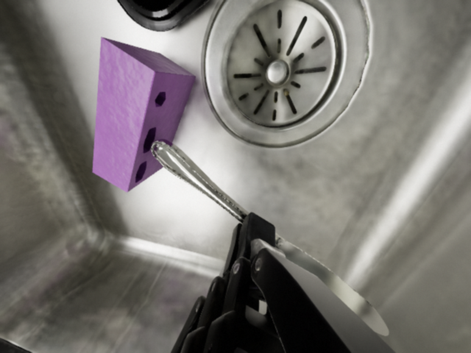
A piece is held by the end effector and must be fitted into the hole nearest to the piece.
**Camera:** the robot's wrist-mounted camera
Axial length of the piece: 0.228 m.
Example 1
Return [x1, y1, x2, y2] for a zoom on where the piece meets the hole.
[130, 80, 270, 220]
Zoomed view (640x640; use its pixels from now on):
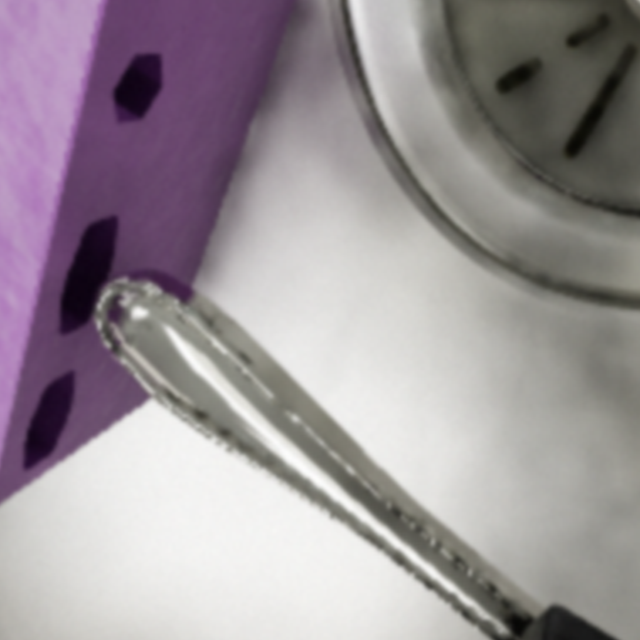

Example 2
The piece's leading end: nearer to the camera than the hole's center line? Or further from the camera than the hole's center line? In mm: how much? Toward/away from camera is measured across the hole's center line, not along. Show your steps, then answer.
Leading end at x=107, y=290, hole at x=88, y=277
Gap along the axis ≈ 3.4 mm
Pushed straight in, it lands at x=89, y=279
Its miss has a component of 2.7 px further from the camera
Scale that way ≈ 2.86 px/mm
Offset = 2.7 / 2.86 = 0.9 mm
So: 0.9 mm further

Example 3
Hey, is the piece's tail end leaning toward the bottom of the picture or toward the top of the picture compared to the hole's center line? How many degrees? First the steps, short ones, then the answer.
Leading end at x=107, y=290
50 mm back along its center line: x=337, y=476
If it were straight, that would be at x=361, y=446
The difference has a component of 36.9 px toward the bottom of the picture
At about 5.91 px/mm, that's 36.9 / 5.91 = 6.2 mm
Its tail end leans asin(6.2 / 50) = 7° that way, so its leading end points toward the top of the picture
So: 7 degrees down

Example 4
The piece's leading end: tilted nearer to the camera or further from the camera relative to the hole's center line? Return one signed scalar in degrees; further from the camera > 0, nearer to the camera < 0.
4

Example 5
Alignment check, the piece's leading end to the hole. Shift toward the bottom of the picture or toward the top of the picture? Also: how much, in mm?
0.2 mm up

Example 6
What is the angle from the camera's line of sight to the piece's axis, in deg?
62

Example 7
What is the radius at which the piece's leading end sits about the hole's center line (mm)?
1.0
